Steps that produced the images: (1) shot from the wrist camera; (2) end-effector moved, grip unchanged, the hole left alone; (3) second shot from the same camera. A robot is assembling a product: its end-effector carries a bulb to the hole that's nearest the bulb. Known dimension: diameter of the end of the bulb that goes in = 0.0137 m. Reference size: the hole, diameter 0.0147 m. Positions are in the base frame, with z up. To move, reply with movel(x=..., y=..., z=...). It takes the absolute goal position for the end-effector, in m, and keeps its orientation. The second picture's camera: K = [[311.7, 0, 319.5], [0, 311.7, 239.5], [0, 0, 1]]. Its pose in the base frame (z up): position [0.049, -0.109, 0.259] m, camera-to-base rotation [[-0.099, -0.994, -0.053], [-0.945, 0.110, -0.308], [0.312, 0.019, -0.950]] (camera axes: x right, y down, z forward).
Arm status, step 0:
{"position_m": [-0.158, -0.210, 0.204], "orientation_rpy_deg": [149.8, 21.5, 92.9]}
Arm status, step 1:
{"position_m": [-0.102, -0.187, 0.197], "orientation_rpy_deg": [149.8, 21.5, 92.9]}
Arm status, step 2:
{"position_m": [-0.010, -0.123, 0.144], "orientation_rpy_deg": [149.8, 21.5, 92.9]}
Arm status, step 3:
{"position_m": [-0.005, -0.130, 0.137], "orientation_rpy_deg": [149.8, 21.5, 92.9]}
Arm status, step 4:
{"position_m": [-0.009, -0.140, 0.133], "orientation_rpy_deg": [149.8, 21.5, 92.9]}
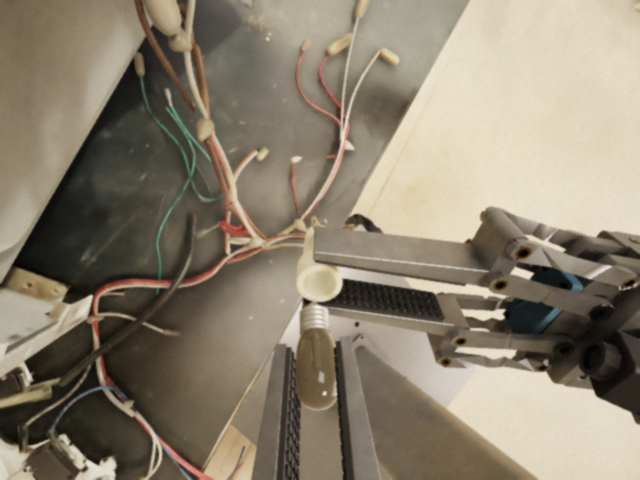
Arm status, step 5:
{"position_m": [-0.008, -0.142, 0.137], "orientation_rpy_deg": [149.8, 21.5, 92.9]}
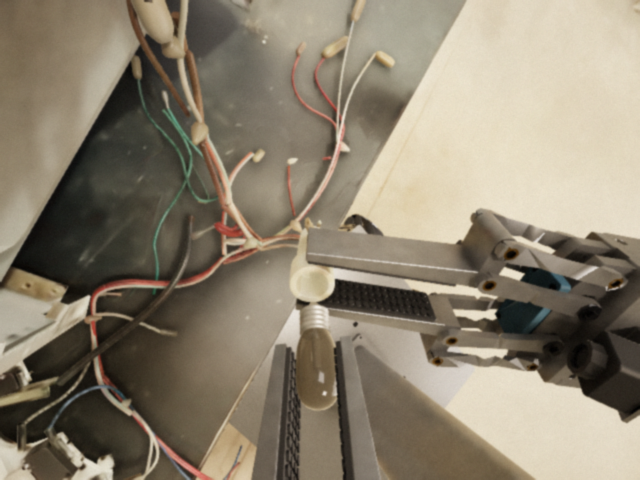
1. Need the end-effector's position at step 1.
[-0.102, -0.187, 0.197]
